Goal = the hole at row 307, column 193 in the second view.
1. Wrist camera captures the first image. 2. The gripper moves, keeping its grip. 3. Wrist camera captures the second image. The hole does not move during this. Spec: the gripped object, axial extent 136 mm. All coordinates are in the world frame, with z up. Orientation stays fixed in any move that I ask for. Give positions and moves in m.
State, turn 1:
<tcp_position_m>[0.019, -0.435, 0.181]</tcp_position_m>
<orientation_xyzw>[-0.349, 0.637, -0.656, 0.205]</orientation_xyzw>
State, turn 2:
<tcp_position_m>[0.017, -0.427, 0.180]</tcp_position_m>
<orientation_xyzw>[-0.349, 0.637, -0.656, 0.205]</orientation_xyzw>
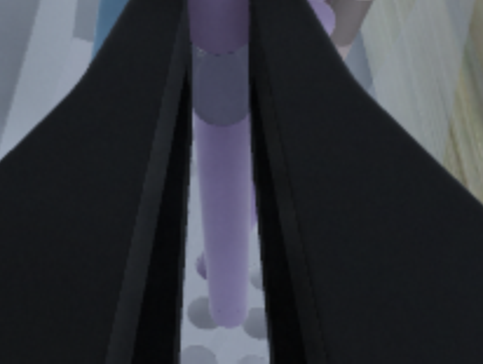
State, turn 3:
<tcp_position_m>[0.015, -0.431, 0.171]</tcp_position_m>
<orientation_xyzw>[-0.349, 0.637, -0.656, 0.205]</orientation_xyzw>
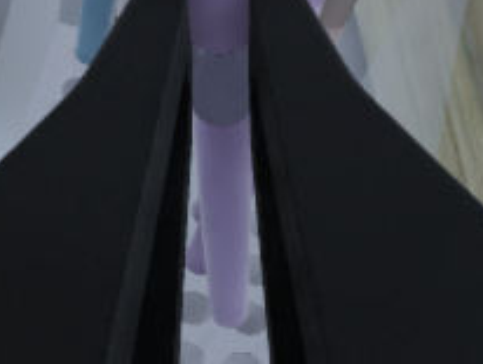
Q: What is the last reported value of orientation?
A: [-0.349, 0.637, -0.656, 0.205]
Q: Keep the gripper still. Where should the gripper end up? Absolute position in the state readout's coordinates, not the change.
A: [0.015, -0.431, 0.171]
